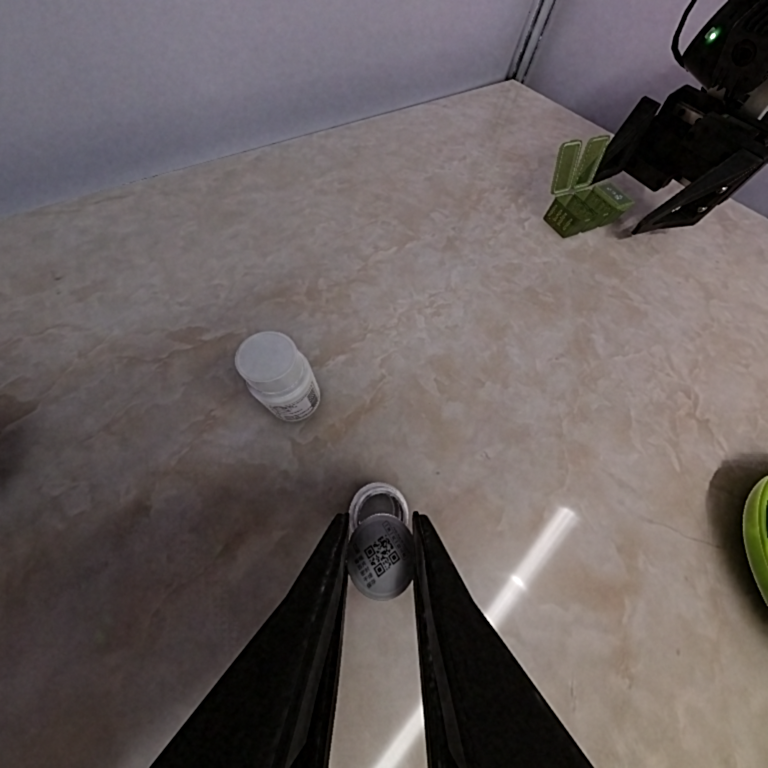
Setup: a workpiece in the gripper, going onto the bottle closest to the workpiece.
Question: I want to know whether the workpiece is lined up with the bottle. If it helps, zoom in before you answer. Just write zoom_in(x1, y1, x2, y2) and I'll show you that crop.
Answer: zoom_in(240, 410, 490, 660)
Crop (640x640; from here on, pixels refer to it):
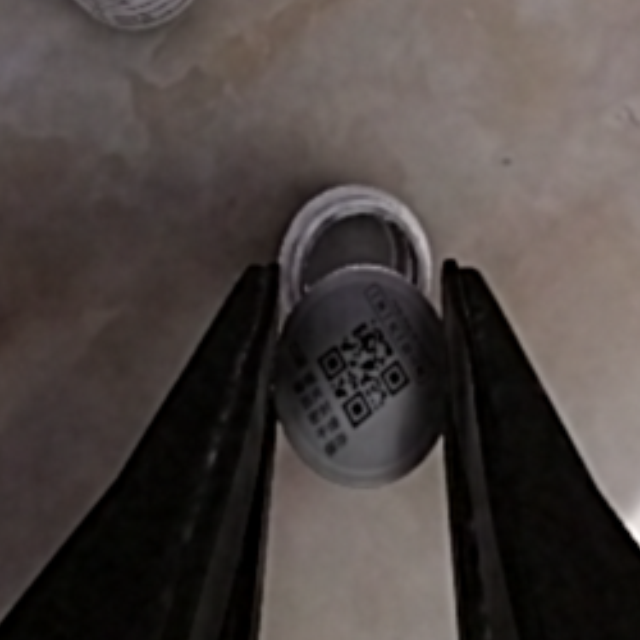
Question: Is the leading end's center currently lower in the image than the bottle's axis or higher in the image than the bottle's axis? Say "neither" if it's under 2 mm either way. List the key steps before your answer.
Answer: Leading end at (364, 362), bottle at (363, 277)
Gap along the axis ≈ 4.6 mm
Pushed straight on, it lands at (361, 355)
Its miss has a component of 78.8 px down in the image
Scale that way ≈ 7.11 px/mm
Offset = 78.8 / 7.11 = 11.1 mm
So: lower
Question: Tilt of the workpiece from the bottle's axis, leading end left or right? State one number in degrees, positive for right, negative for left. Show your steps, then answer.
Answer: Leading end at (364, 362)
10 mm back along its center line: (363, 369)
If it were straight, that would be at (370, 378)
The difference has a component of 7.0 px left
At about 7.18 px/mm, that's 7.0 / 7.18 = 1.0 mm
Its rear end leans asin(1.0 / 10) = 6° that way, so its leading end points right
So: 6
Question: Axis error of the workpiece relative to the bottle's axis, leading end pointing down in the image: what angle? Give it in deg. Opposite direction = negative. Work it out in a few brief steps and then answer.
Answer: Leading end at (364, 362)
10 mm back along its center line: (363, 369)
If it were straight, that would be at (370, 378)
The difference has a component of 9.5 px up in the image
At about 8.62 px/mm, that's 9.5 / 8.62 = 1.1 mm
Its rear end leans asin(1.1 / 10) = 6° that way, so its leading end points down in the image
So: 6
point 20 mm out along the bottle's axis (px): (376, 291)
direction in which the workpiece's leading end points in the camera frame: [0.00, 0.50, 0.87]
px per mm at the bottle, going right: 6.0
